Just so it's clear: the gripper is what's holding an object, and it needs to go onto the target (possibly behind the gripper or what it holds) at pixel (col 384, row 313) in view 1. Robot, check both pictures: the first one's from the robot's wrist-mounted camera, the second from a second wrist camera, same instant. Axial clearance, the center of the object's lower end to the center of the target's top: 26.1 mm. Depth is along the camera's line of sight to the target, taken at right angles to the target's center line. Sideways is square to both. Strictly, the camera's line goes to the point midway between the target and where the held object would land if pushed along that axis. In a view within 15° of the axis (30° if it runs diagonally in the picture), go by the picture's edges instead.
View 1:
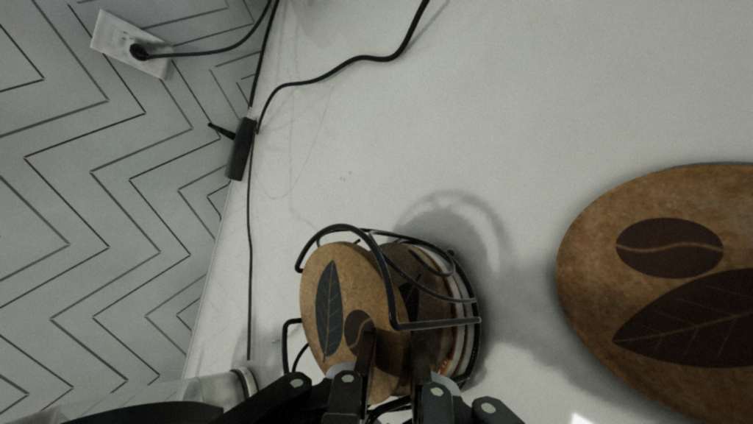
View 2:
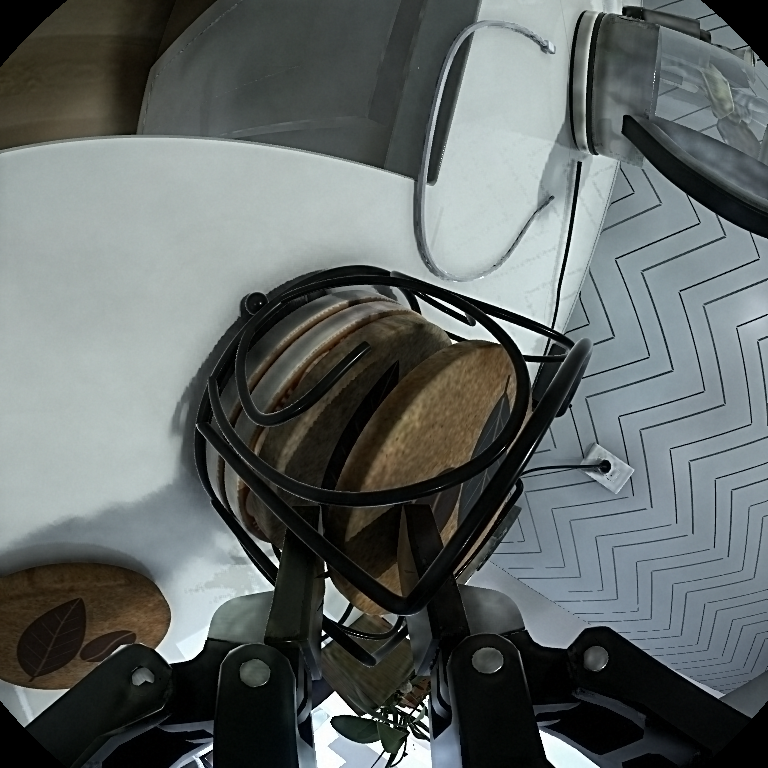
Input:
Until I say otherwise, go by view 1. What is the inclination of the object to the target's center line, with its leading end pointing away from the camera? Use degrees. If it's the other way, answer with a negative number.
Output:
2
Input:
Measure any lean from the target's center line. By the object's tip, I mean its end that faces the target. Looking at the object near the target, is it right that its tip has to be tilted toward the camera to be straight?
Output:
Yes
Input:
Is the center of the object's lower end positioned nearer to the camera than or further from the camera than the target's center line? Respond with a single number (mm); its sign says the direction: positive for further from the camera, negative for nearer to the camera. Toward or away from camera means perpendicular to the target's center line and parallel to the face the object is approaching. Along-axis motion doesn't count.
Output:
4.2
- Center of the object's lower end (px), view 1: (350, 317)
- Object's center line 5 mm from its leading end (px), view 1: (345, 319)
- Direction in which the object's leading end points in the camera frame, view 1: [0.69, -0.07, 0.72]
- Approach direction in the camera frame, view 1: [0.75, 0.20, 0.63]
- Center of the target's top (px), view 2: (378, 452)
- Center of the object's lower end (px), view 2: (444, 484)
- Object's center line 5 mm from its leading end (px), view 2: (456, 490)
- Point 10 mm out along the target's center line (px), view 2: (400, 468)
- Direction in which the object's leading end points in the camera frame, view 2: [-0.68, -0.27, 0.68]
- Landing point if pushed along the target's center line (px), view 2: (386, 443)
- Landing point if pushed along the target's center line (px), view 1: (380, 315)
